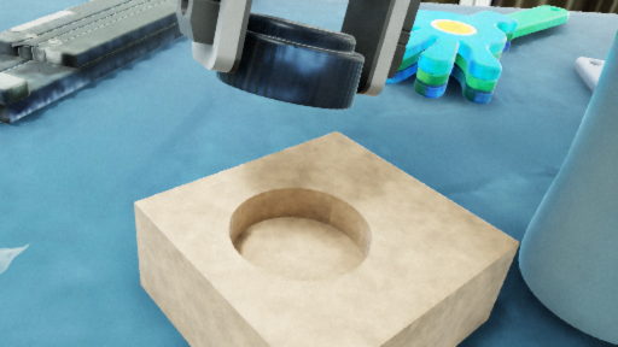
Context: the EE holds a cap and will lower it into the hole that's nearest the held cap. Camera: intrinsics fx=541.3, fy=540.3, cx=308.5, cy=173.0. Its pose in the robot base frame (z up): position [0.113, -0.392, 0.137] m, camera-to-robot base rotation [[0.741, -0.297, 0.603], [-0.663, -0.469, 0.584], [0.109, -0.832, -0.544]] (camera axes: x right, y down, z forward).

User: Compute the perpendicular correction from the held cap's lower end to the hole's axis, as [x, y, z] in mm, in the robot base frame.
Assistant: [-9.6, -23.5, 0.0]
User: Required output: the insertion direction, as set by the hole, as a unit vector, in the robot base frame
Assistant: [0.00, 0.00, -1.00]
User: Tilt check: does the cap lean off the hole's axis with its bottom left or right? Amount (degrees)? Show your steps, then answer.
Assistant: Bottom at (284, 91)
20 mm back along its center line: (299, 24)
If it were straight, that would be at (291, 26)
The difference has a component of 8.2 px right
At about 3.52 px/mm, that's 8.2 / 3.52 = 2.3 mm
Its top leans asin(2.3 / 20) = 7° that way, so its bottom points left
=> Left, 7 degrees
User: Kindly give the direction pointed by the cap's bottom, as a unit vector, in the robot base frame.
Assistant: [-0.28, -0.13, -0.95]
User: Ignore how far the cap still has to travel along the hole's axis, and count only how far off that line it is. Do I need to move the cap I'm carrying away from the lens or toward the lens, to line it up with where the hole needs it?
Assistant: I need to move it toward the lens.
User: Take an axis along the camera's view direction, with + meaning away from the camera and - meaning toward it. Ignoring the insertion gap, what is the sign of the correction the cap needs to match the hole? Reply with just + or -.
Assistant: -
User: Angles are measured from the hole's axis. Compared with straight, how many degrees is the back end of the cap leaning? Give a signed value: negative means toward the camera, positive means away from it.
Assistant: +17°
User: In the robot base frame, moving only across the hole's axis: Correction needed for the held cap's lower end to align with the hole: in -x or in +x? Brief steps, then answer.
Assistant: Move right ≈ 9.3 mm, along [0.72, -0.69, 0.00]
Move away from the camera ≈ -23.6 mm, along [0.69, 0.72, 0.00]
x: 9.3 × 0.72 + -23.6 × 0.69 = -9.6 mm
=> -x
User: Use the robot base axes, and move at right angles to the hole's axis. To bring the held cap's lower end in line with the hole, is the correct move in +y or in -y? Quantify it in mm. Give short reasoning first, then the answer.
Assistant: Move right ≈ 9.3 mm, along [0.72, -0.69, 0.00]
Move away from the camera ≈ -23.6 mm, along [0.69, 0.72, 0.00]
y: 9.3 × -0.69 + -23.6 × 0.72 = -23.4 mm
=> -y, 23.4 mm
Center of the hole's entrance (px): (301, 229)
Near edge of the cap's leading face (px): (284, 102)
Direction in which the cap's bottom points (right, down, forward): [-0.23, 0.93, 0.27]
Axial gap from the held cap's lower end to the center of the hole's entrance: 32.9 mm
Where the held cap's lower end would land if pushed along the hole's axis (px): (276, 181)
